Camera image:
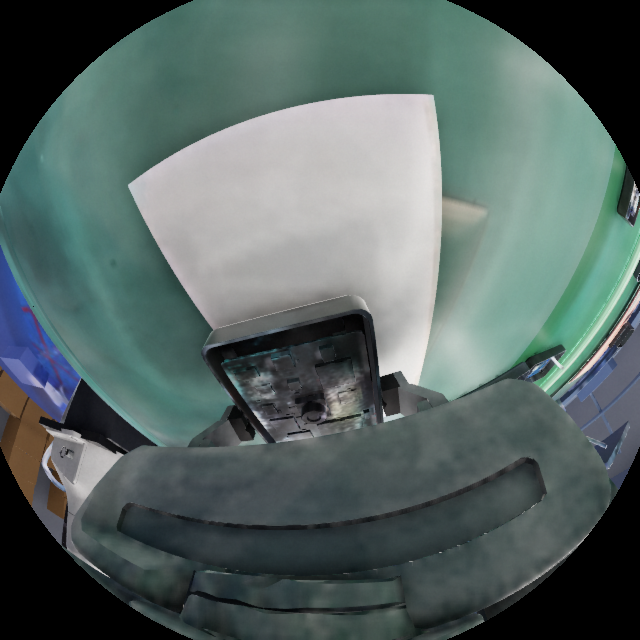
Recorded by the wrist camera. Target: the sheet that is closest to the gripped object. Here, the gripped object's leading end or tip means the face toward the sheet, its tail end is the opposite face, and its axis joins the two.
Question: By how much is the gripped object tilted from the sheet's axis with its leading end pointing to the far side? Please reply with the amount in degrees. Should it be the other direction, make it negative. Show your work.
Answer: If it were straight, the gripped object would be seen about 60° from end-on
It's seen about 50° from end-on
Its tail end leans 60 - 50 = 10° to the near side, so its leading end points to the far side
Answer: 10
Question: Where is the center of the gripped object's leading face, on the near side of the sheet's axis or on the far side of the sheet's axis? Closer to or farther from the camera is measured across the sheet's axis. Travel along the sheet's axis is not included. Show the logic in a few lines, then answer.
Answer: Leading end at [312, 394], sheet at [339, 352]
Gap along the axis ≈ 14.6 mm
Pushed straight on, it lands at [309, 374]
Its miss has a component of 16.2 px to the far side
Scale that way ≈ 0.97 px/mm
Offset = 16.2 / 0.97 = 16.7 mm
Answer: Far side
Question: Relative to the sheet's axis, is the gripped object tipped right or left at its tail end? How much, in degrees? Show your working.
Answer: Leading end at [312, 394]
20 mm back along its center line: [314, 421]
If it were straight, that would be at [317, 424]
The difference has a component of 1.7 px left
At about 1.81 px/mm, that's 1.7 / 1.81 = 0.9 mm
Its tail end leans asin(0.9 / 20) = 3° that way, so its leading end points right
Answer: Left, 3°
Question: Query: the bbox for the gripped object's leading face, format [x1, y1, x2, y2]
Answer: [209, 290, 379, 446]
